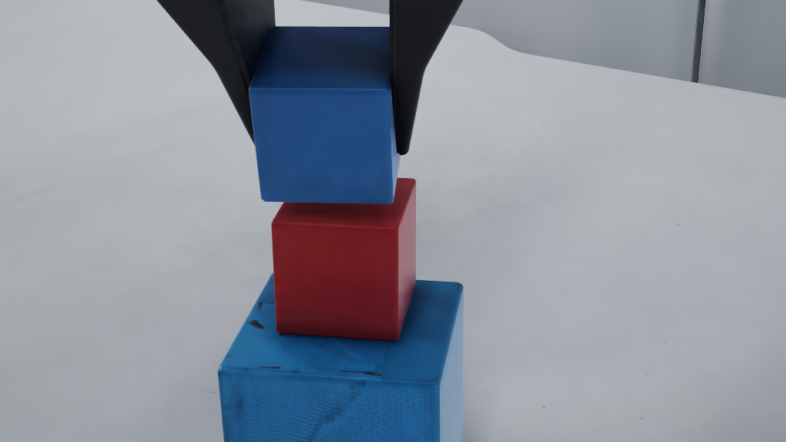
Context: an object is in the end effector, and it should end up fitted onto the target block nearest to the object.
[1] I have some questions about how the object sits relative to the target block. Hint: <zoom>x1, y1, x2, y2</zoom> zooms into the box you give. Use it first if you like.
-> <zoom>180, 0, 510, 330</zoom>
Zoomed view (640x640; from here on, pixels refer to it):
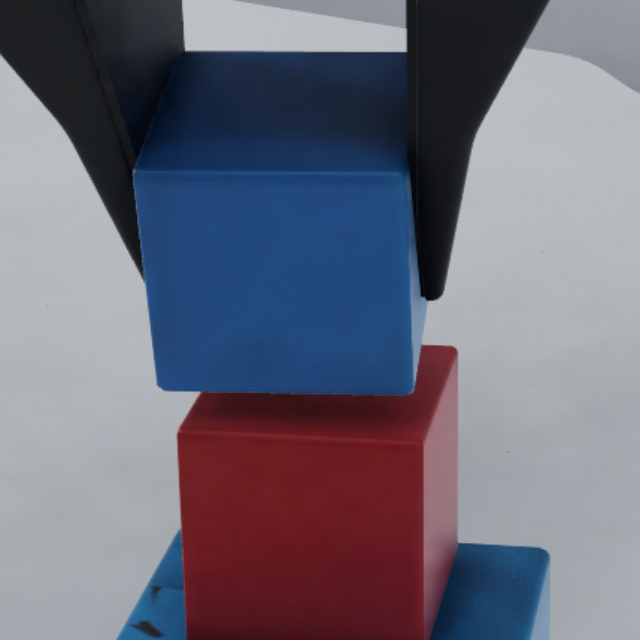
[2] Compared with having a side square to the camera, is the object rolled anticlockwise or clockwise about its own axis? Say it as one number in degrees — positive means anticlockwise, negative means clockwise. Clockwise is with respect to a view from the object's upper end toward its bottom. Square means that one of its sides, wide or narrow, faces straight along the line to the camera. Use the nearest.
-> -10
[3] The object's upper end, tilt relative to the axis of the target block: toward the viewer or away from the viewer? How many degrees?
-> 12° toward
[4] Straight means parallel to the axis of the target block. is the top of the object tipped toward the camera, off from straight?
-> yes
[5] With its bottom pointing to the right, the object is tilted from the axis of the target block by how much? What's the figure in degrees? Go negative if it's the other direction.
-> 2
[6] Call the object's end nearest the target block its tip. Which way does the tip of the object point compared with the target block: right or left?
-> Right
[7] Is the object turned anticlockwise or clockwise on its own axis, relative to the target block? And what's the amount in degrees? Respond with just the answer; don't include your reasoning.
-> 4° anticlockwise
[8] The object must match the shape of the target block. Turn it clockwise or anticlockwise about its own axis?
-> Clockwise
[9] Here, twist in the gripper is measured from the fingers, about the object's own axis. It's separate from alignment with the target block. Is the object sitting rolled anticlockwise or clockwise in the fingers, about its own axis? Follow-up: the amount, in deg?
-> 1° anticlockwise
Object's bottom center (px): (301, 326)
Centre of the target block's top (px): (322, 385)
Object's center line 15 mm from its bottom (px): (292, 215)
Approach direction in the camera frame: [0.01, 0.91, 0.41]
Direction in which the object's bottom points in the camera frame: [0.04, 0.81, 0.58]
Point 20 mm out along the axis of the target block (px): (317, 225)
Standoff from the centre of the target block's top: 7 mm
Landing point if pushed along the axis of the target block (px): (303, 383)
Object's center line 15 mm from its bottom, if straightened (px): (296, 204)
